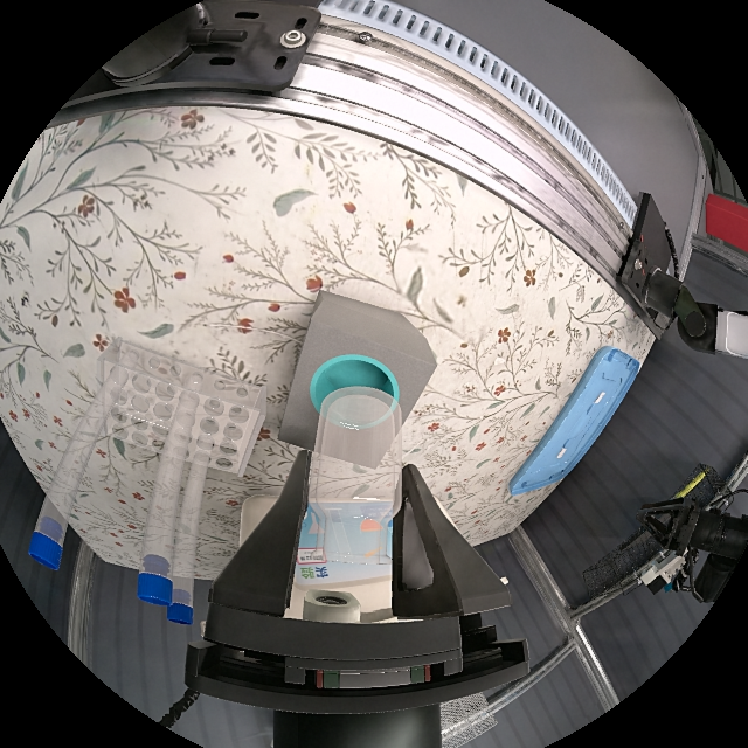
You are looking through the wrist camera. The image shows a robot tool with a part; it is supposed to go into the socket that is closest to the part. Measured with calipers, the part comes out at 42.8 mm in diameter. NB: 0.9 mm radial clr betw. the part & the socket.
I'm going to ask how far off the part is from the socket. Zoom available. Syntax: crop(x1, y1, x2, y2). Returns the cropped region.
crop(180, 320, 500, 640)
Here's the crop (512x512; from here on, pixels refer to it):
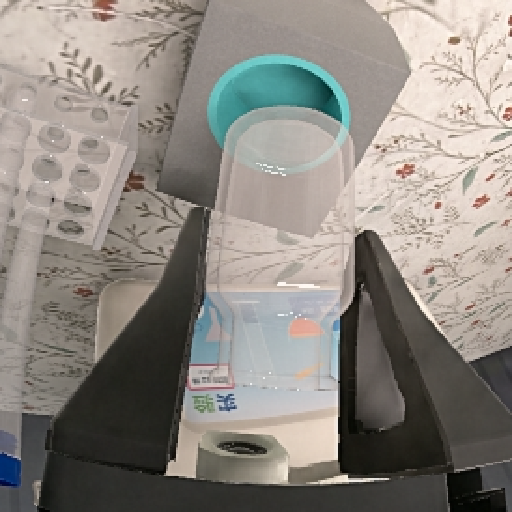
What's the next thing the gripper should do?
Swing the part's back end 23° towards the camera, pivoting on its leading end. Move the part 4.7 mm left and 0.6 mm towards the camera. Then slide it straight in.
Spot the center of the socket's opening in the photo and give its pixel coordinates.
(278, 119)
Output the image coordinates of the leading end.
(290, 136)
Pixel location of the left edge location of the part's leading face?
(231, 130)
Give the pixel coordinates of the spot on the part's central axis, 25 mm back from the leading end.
(285, 204)
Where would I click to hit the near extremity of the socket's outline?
(283, 63)
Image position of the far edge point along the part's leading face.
(286, 163)
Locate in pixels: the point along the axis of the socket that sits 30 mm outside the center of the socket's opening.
(271, 175)
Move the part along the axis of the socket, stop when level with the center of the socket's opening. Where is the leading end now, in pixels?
(291, 122)
